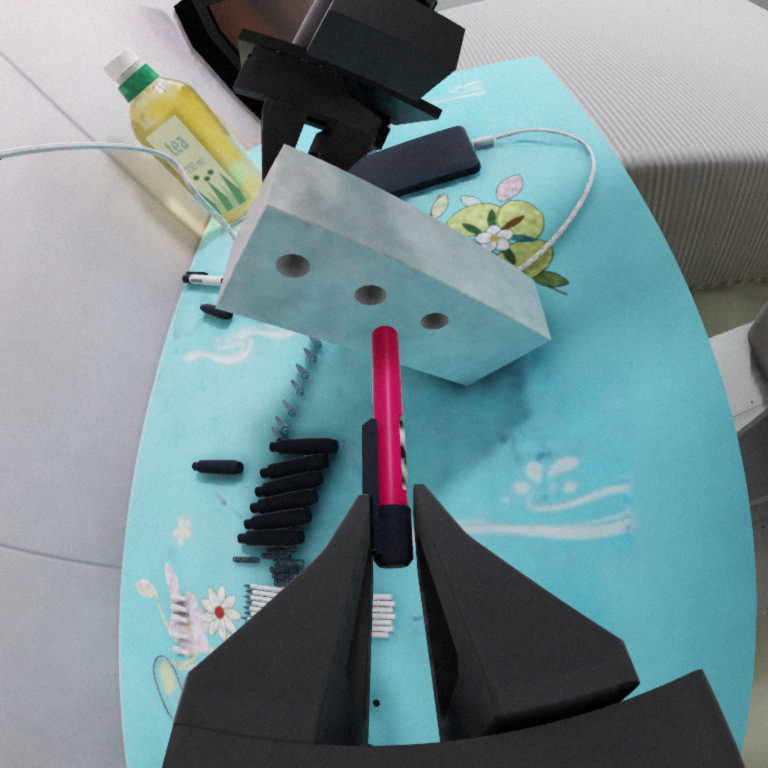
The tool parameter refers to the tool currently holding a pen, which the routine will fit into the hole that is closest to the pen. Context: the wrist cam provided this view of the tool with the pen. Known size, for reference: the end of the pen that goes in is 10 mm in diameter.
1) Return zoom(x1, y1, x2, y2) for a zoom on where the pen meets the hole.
zoom(310, 260, 490, 440)
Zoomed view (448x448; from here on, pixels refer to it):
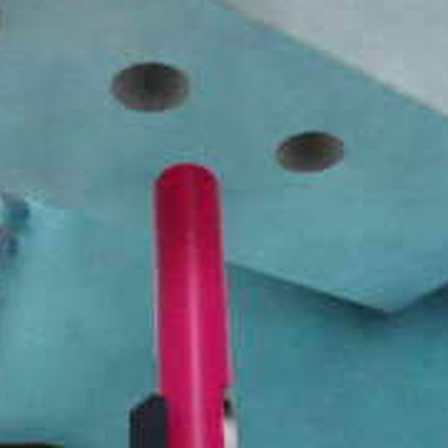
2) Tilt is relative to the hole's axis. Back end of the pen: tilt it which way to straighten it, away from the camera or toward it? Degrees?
Away from the camera, 8°
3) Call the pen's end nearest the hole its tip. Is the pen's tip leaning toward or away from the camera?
It's leaning away from the camera.
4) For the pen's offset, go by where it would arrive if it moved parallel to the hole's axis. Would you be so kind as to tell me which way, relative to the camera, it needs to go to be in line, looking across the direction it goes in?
Toward the camera
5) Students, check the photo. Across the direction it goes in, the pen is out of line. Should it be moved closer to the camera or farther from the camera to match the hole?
Closer
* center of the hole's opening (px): (150, 88)
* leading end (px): (186, 183)
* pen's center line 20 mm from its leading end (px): (190, 291)
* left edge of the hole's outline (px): (109, 89)
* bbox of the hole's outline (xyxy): [110, 62, 190, 112]
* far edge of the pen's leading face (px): (186, 204)
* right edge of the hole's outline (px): (190, 87)
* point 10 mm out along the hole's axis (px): (151, 138)
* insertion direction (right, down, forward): [-0.03, -0.90, 0.44]
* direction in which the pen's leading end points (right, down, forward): [-0.03, -0.83, 0.56]
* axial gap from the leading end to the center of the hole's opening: 17.4 mm
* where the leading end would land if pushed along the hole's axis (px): (182, 93)
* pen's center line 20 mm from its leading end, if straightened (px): (190, 301)
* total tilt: 8°
